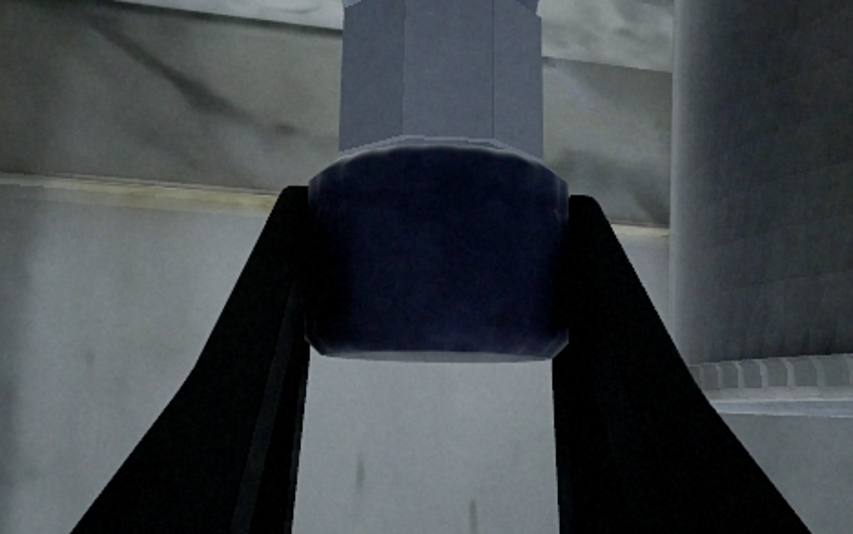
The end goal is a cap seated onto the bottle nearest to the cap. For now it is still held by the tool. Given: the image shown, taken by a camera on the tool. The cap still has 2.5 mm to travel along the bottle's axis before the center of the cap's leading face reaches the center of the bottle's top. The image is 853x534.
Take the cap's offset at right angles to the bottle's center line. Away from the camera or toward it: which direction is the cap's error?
Toward the camera.
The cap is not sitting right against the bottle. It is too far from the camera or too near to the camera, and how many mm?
Too near to the camera, by 4 mm.
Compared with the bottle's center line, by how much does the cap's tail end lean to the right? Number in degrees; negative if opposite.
0
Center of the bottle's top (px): [437, 168]
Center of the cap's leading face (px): [437, 177]
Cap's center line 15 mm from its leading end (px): [436, 288]
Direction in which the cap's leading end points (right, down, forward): [0.02, -0.98, 0.19]
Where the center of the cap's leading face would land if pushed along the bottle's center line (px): [438, 159]
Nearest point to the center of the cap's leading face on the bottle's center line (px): [436, 185]
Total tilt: 1°
